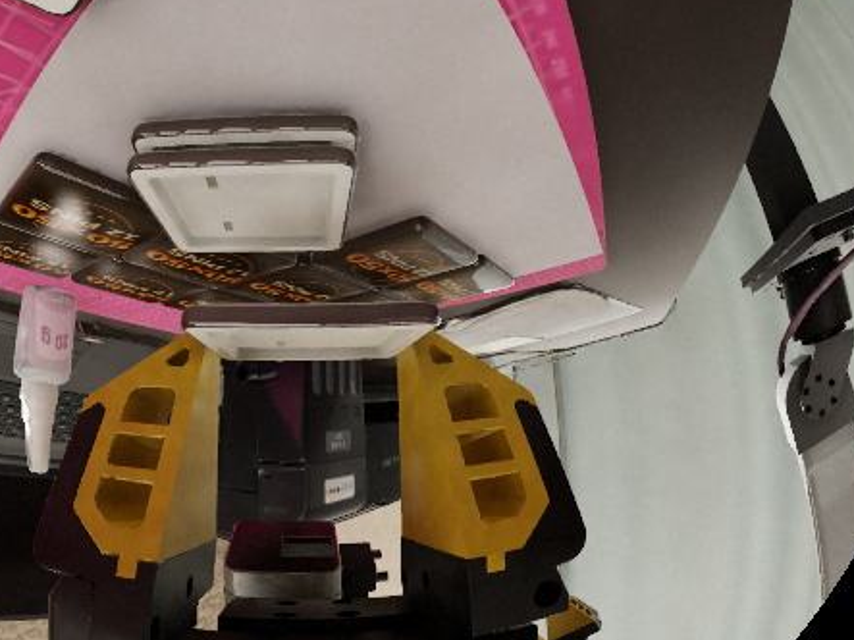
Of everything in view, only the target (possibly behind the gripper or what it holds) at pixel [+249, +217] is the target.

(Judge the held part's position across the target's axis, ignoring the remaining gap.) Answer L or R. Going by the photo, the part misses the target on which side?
R

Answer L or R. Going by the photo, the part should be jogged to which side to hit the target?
L

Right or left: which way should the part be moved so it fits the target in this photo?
left

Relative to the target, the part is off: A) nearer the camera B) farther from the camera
B
